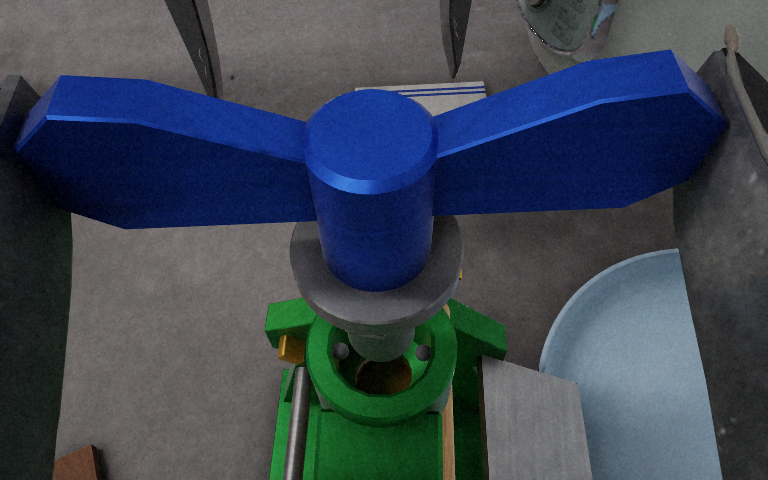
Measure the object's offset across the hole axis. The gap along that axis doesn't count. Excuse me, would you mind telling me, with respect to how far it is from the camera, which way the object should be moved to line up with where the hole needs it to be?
Farther from the camera
